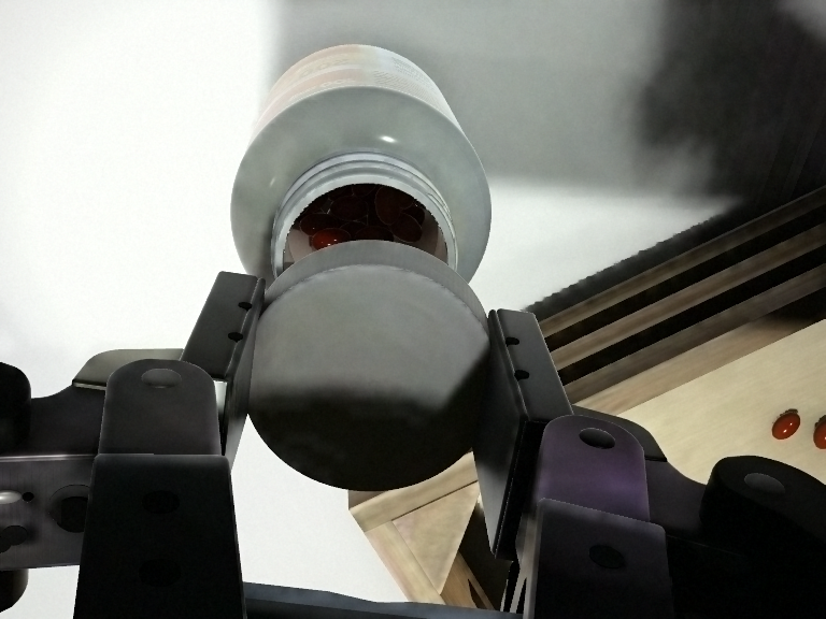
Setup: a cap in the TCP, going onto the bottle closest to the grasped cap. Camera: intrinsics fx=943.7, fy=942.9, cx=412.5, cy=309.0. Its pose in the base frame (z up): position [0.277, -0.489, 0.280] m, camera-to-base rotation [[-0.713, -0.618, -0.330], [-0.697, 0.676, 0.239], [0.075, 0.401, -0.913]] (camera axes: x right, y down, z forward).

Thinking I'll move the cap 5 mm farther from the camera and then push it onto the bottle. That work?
No. That move goes the wrong way. Tilt the cap's rear end 3 degrees right, pivoting on its leading end. Shift the cap 5 mm closer to the camera. Then guide it straight on.

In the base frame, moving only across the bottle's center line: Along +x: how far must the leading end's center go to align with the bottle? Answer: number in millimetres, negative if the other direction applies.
+4

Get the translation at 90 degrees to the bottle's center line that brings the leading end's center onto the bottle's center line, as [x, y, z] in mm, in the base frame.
[3.8, -3.9, 0.0]

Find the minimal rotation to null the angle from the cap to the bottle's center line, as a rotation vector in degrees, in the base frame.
[2, -3, 0]

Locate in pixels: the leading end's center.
[371, 354]

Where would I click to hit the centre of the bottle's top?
[365, 262]

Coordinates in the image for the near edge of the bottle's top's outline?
[358, 173]

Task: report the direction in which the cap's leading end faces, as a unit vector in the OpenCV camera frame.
[-0.02, -0.40, 0.92]

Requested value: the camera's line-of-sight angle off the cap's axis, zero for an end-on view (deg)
26

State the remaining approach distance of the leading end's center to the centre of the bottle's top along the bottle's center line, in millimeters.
28 mm

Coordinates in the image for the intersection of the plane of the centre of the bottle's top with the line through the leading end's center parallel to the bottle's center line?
[366, 289]

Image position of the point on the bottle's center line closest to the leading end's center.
[370, 324]

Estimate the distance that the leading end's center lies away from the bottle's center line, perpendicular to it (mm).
5
